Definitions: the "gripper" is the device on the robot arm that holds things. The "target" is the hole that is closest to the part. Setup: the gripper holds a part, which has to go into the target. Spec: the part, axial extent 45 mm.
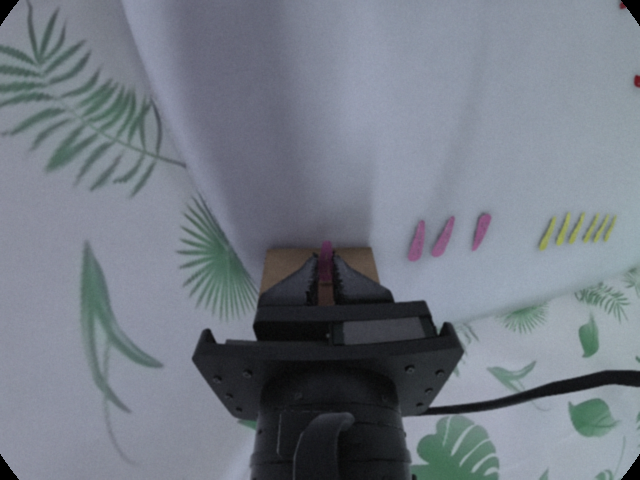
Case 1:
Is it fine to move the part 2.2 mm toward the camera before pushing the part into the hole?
No. Swing the part's rear end 10° away from the camera, pivoting on its leading end. Then make that move, and guide it straight in.

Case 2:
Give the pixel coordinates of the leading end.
(325, 280)

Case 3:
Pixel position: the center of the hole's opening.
(324, 284)

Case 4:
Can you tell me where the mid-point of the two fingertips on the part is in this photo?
(325, 261)

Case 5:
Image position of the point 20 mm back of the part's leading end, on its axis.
(325, 265)

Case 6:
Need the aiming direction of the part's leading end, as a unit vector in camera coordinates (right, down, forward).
[-0.01, 0.64, 0.77]

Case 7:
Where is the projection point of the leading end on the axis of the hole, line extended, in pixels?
(324, 283)

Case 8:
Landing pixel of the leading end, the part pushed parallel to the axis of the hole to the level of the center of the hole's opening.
(325, 282)
